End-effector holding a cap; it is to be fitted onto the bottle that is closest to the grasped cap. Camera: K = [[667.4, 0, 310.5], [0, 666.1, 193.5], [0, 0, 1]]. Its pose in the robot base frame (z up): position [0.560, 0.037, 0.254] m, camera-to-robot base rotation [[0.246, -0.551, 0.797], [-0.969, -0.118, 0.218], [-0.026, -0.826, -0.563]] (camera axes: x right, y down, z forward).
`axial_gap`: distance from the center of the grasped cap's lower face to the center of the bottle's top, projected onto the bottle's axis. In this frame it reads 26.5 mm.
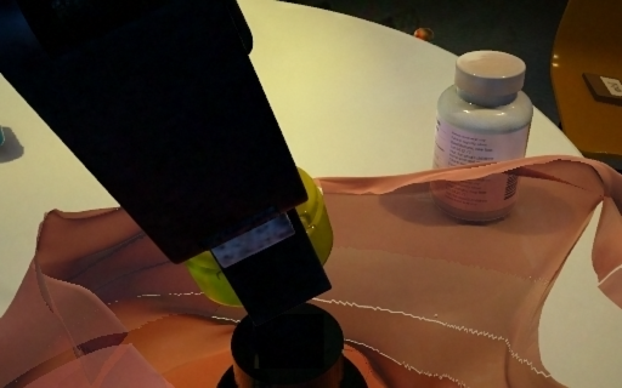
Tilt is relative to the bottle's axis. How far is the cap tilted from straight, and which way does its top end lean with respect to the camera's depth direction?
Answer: 2 degrees, top end toward the camera

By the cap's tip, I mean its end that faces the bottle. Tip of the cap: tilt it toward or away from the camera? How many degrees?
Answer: Toward, 2°

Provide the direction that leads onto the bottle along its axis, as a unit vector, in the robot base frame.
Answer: [0.00, 0.00, -1.00]

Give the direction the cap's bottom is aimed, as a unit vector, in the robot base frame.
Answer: [0.12, -0.22, -0.97]

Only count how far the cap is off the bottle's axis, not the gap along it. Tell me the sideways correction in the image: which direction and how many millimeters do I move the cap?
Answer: Right, 4.8 mm

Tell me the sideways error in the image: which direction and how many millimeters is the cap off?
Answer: Left, 4.8 mm

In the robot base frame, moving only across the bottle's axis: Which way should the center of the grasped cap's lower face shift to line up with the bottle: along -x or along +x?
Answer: -x

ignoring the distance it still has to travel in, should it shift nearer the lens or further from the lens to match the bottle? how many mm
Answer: nearer the lens, 8.4 mm

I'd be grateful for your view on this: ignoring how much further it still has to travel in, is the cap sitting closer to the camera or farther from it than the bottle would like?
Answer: farther

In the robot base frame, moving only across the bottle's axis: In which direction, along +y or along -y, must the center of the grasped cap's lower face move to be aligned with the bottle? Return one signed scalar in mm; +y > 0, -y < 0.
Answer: -7.3
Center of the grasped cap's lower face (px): [263, 251]
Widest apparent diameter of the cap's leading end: 145 px
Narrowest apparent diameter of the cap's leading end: 92 px
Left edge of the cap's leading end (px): [195, 270]
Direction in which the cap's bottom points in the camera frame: [0.27, 0.76, 0.59]
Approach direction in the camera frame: [0.03, 0.83, 0.56]
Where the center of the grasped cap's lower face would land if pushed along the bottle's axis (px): [269, 320]
